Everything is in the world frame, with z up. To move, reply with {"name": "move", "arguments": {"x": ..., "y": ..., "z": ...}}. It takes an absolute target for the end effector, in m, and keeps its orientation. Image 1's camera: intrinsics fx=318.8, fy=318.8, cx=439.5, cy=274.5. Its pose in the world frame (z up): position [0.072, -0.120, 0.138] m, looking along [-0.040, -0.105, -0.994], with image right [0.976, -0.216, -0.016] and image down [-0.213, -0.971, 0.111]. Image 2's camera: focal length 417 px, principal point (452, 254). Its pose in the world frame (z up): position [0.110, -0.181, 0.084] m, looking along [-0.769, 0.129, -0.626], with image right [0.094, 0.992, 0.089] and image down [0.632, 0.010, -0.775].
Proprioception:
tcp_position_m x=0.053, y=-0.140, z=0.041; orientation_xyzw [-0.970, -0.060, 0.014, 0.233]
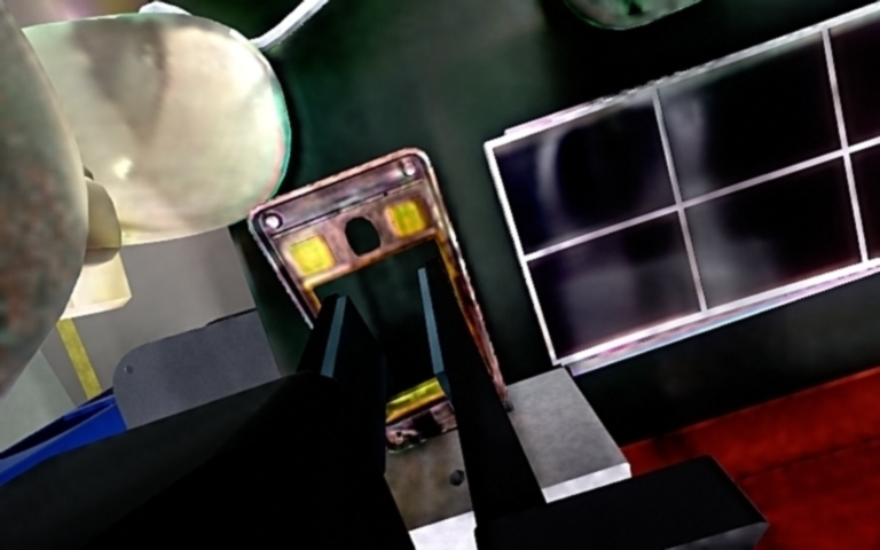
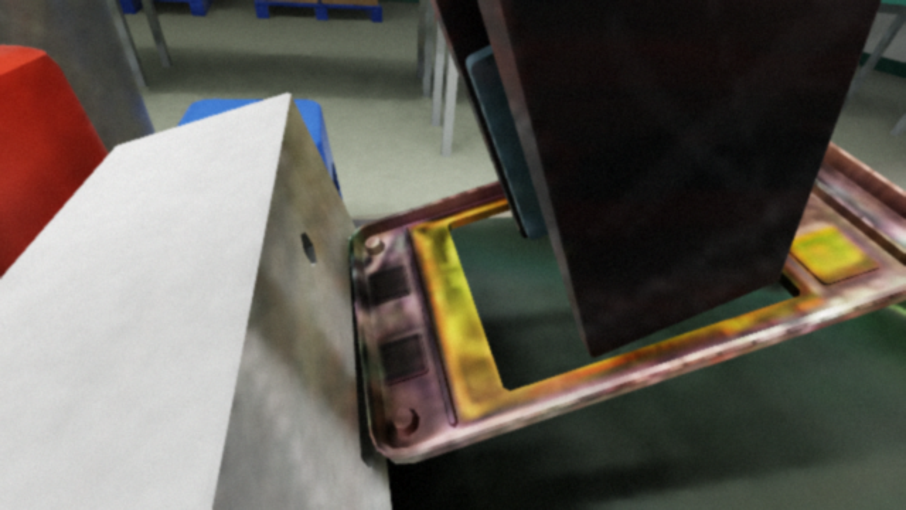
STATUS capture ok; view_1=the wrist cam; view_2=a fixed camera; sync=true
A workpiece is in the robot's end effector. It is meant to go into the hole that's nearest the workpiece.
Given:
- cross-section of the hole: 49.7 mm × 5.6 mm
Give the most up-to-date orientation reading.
[-0.970, -0.060, 0.014, 0.233]

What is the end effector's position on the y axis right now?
-0.140 m
